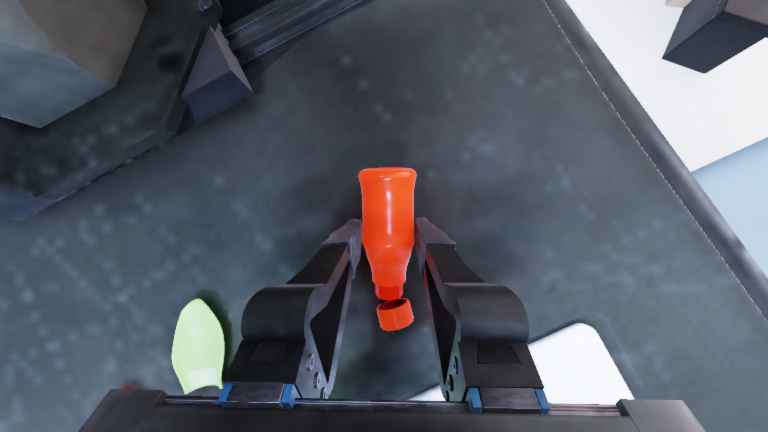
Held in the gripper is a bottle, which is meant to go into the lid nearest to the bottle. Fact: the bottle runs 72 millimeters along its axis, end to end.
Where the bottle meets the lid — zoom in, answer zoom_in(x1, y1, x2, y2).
zoom_in(310, 180, 480, 350)
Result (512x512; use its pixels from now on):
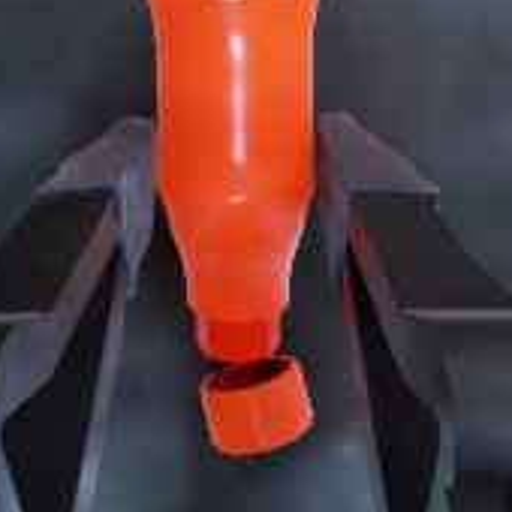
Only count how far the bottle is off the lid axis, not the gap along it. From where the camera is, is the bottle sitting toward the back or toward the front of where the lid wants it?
front
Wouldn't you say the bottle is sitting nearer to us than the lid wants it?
Yes
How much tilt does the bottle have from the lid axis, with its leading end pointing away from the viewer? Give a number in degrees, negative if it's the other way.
15
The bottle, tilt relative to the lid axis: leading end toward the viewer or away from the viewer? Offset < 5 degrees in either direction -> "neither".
away
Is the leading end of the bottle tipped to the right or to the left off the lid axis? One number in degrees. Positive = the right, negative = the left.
-12
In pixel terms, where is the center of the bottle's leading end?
(238, 343)
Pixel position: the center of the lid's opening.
(248, 373)
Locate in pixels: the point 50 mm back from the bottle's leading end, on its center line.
(235, 88)
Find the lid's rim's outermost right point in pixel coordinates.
(290, 362)
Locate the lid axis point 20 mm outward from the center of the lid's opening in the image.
(223, 275)
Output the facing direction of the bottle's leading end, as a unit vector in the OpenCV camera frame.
[0.02, 0.97, 0.22]
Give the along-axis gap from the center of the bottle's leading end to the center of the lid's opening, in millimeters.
7.8 mm
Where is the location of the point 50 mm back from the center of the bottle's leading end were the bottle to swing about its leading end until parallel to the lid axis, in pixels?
(174, 91)
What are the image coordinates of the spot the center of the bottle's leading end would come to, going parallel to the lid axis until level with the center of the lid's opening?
(249, 382)
